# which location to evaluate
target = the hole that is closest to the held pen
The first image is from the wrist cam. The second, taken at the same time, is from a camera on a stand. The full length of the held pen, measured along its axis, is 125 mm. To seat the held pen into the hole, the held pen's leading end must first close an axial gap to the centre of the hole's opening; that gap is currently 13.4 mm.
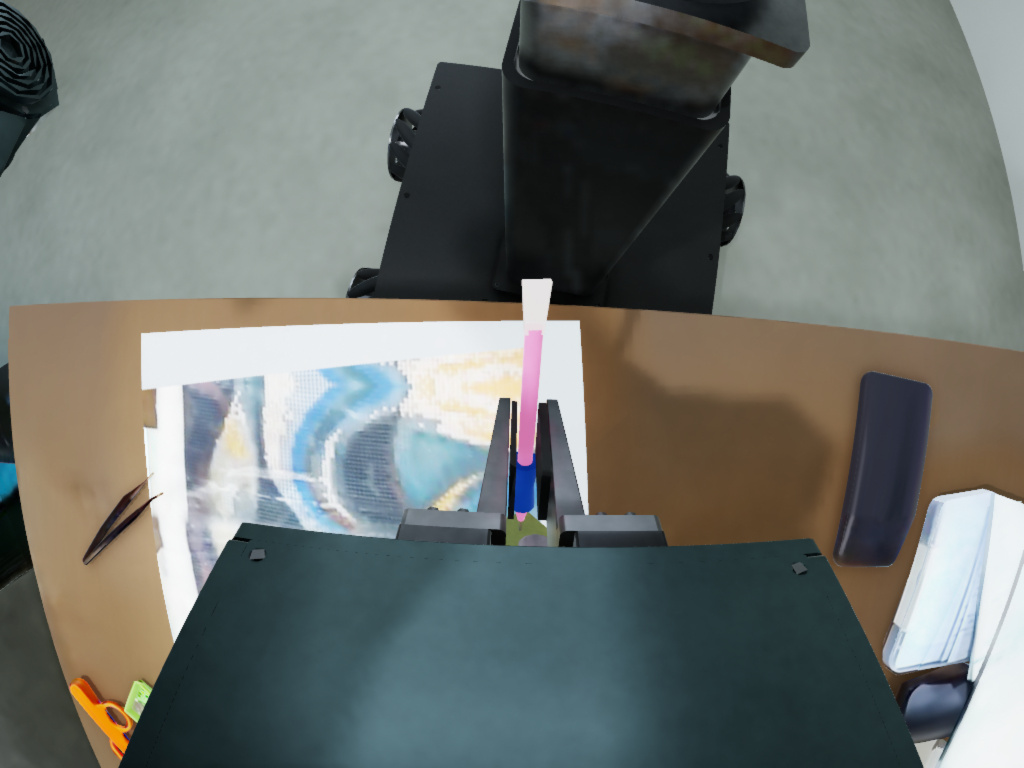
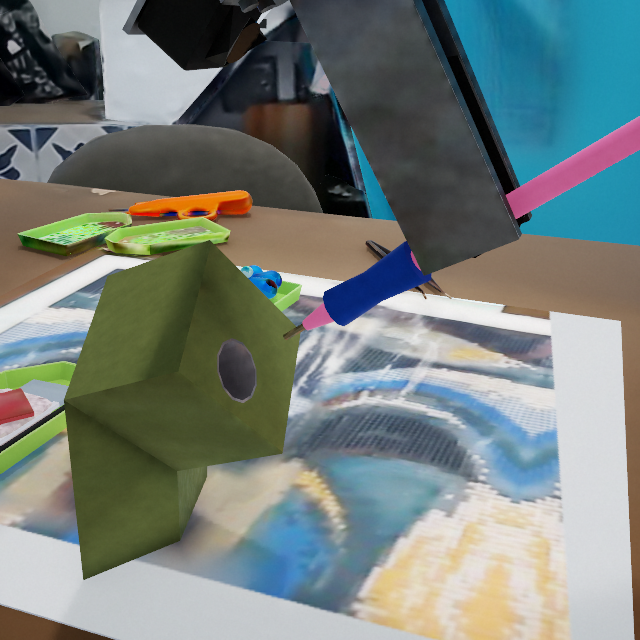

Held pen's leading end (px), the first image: (520, 529)
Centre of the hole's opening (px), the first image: (536, 546)
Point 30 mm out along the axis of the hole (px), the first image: (541, 496)
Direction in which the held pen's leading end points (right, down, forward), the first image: [-0.03, 0.80, 0.60]
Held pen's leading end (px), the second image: (285, 337)
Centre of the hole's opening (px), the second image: (237, 370)
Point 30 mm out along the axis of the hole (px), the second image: (328, 348)
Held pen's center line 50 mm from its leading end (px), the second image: (431, 253)
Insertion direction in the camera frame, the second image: [-0.85, 0.22, 0.47]
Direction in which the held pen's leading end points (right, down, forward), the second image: [-0.75, 0.43, 0.50]
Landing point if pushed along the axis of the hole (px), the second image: (247, 346)
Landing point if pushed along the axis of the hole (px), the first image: (518, 550)
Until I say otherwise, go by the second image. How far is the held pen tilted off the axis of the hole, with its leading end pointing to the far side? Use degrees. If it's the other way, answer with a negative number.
3
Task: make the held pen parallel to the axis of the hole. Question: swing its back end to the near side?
No
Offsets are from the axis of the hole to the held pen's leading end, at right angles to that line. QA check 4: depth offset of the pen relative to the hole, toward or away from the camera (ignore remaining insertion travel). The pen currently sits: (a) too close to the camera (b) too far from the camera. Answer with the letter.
b
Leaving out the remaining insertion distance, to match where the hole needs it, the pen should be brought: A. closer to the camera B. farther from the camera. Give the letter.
A
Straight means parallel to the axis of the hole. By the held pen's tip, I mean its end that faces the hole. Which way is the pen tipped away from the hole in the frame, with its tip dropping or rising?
dropping
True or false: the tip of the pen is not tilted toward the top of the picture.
True
